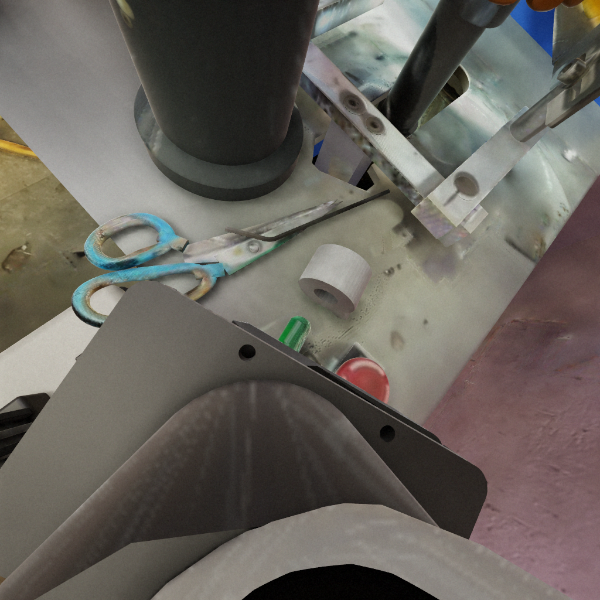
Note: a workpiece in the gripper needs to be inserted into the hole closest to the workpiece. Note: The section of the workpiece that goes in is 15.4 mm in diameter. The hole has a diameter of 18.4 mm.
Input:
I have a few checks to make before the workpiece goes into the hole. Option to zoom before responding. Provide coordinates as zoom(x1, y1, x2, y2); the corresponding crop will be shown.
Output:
zoom(280, 260, 380, 360)
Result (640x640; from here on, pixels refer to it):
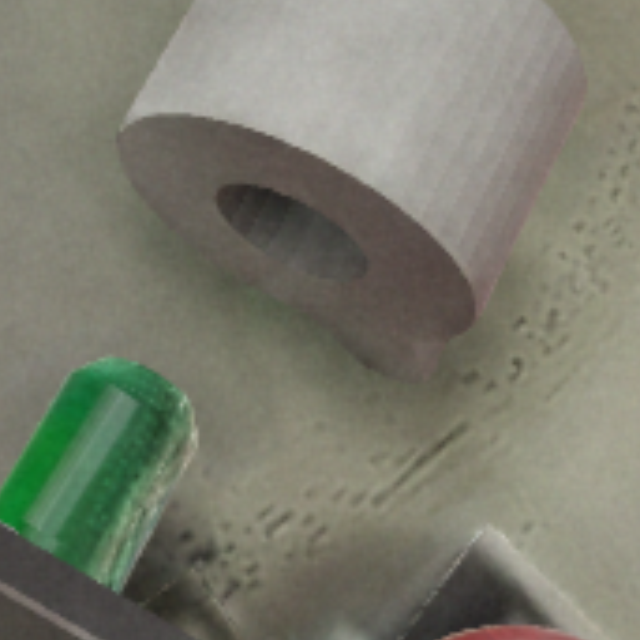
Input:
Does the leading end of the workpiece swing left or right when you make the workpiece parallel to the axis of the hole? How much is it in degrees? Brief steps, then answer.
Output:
Leading end at (150, 376)
10 mm back along its center line: (104, 460)
If it were straight, that would be at (104, 460)
The difference has a component of 0.1 px left
At about 9.88 px/mm, that's 0.1 / 9.88 = 0.0 mm
Its back end leans asin(0.0 / 10) = 0° that way
Answer: 0°
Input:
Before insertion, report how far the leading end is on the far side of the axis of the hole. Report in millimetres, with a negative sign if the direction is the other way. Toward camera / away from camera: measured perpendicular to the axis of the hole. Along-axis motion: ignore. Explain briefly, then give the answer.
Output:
Leading end at (150, 376), hole at (291, 233)
Gap along the axis ≈ 22.0 mm
Pushed straight in, it lands at (247, 201)
Its miss has a component of 7.3 px to the near side
Scale that way ≈ 3.4 px/mm
Offset = 7.3 / 3.4 = 2.1 mm
Answer: -2.1
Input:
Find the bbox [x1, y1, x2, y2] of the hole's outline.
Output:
[215, 183, 369, 281]
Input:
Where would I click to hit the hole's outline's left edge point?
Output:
(215, 192)
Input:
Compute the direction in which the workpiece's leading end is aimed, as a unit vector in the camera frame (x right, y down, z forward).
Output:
[0.48, -0.83, 0.30]
